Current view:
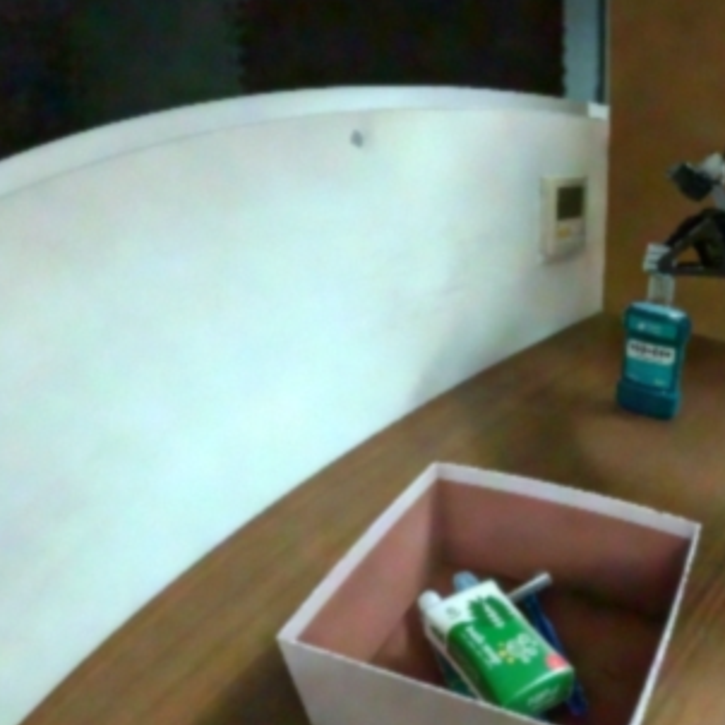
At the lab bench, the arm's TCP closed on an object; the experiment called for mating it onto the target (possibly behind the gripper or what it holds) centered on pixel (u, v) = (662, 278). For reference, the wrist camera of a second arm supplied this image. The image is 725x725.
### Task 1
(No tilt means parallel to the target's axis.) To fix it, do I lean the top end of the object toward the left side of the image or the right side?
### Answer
Left side
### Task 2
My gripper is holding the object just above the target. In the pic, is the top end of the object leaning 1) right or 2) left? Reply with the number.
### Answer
1
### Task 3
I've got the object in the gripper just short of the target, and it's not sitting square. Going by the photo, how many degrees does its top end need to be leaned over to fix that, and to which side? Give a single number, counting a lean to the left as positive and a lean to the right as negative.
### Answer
7°
